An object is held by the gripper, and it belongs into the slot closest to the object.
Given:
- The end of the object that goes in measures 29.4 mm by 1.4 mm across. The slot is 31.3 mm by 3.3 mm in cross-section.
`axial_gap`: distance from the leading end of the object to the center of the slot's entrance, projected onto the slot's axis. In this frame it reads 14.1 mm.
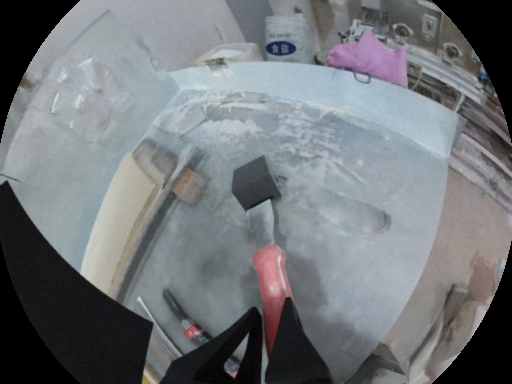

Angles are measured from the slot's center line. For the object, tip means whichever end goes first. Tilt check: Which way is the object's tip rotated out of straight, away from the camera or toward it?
The tip is rotated 10° toward the camera.
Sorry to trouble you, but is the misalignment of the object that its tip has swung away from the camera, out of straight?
No
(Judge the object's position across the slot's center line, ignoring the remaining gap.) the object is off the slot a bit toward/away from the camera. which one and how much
toward, 6.4 mm
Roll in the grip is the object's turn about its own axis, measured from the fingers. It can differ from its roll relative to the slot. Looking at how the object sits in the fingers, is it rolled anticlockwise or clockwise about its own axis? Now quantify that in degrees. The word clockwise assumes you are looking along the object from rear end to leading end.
Anticlockwise, 10°
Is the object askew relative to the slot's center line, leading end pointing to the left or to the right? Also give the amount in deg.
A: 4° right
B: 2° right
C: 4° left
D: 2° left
D
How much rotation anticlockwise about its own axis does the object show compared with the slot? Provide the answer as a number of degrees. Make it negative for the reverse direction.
7
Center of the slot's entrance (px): (261, 202)
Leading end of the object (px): (258, 205)
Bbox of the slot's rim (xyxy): [249, 196, 273, 208]
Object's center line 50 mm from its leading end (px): (265, 244)
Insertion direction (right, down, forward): [-0.07, -0.52, 0.85]
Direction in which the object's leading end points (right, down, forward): [-0.12, -0.65, 0.75]
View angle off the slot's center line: 35°
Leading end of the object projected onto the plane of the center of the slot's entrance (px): (257, 197)
